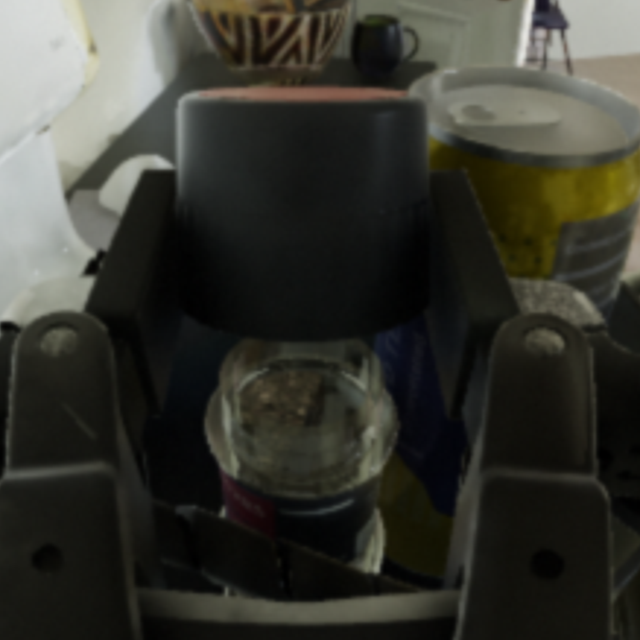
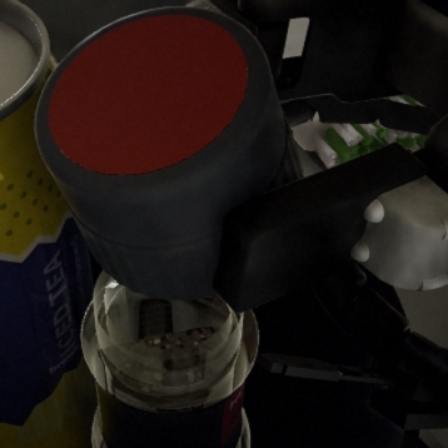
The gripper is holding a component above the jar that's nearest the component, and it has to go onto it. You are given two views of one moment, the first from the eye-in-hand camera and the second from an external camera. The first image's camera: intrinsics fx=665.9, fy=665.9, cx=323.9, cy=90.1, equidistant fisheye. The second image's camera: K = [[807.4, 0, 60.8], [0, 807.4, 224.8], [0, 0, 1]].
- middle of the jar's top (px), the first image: [302, 375]
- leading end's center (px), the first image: [303, 290]
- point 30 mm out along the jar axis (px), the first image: [303, 253]
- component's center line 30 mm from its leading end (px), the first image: [303, 116]
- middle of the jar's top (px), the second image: [167, 295]
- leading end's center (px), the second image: [191, 201]
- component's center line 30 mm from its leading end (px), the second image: [150, 105]
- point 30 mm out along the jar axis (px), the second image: [166, 200]
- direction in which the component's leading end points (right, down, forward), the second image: [0.35, 0.52, 0.78]
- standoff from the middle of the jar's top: 26.4 mm
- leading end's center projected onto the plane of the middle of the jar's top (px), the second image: [189, 284]
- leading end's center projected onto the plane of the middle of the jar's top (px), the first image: [302, 395]
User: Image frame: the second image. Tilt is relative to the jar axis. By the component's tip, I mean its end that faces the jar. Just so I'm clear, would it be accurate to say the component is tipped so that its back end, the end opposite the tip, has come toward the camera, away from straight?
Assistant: Yes
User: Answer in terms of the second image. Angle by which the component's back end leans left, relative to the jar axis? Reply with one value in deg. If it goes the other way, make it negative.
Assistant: +14
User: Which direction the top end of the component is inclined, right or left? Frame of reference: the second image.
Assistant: It is inclined to the left.
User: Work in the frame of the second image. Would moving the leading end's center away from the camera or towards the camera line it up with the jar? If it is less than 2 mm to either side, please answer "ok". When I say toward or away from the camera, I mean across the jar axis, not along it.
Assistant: towards
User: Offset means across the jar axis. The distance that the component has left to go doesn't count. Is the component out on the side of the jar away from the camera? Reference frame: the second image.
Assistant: Yes
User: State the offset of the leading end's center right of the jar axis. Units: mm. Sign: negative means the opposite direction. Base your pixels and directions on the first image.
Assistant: +0.1
